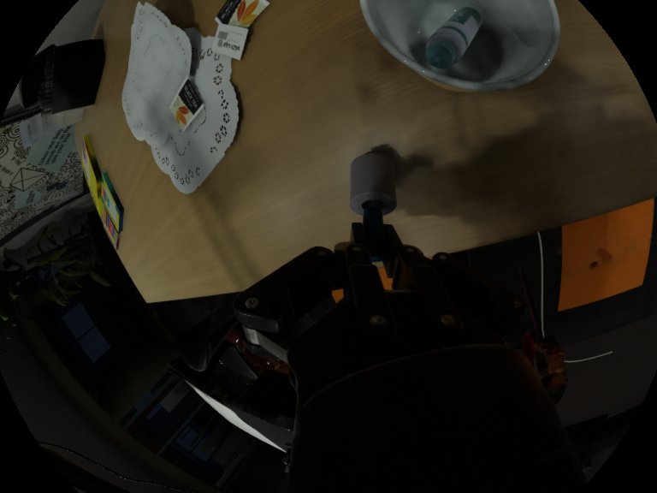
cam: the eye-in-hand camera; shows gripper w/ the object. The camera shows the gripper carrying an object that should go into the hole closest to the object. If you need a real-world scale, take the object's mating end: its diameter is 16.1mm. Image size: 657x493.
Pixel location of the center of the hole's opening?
(373, 205)
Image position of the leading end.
(372, 211)
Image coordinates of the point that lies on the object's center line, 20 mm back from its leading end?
(373, 237)
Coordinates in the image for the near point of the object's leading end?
(372, 206)
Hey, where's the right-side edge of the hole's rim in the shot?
(384, 205)
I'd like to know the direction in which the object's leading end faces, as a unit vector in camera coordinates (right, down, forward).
[0.07, -0.94, 0.34]
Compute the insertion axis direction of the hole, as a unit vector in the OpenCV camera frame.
[0.06, -0.93, 0.36]
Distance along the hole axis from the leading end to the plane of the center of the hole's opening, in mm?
5.7 mm
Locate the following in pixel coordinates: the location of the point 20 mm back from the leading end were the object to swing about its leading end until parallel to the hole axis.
(373, 236)
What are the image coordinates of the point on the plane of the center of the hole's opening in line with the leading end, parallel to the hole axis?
(372, 204)
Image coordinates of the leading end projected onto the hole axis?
(373, 212)
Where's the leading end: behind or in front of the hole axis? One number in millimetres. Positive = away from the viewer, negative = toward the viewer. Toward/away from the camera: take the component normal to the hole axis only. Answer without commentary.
-2.0
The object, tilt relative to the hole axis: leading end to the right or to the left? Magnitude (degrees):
0°
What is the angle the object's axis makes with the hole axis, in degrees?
1°
